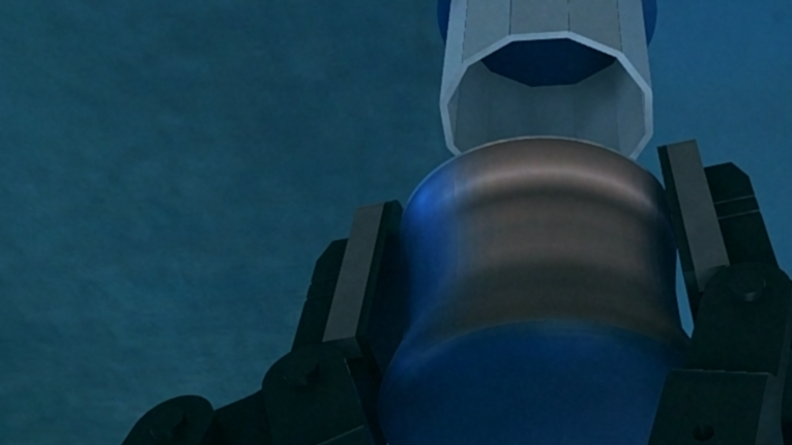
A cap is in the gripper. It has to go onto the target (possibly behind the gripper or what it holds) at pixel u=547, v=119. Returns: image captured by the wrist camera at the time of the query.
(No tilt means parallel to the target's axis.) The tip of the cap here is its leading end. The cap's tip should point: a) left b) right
b
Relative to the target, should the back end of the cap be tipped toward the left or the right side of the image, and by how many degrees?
Toward the left side, 2 degrees
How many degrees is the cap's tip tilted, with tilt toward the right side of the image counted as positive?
-2°
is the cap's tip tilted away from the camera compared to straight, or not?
no
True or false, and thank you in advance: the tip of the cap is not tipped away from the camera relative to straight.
True
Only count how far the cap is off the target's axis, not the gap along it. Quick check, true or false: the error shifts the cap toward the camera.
False
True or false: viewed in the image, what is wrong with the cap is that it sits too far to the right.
False
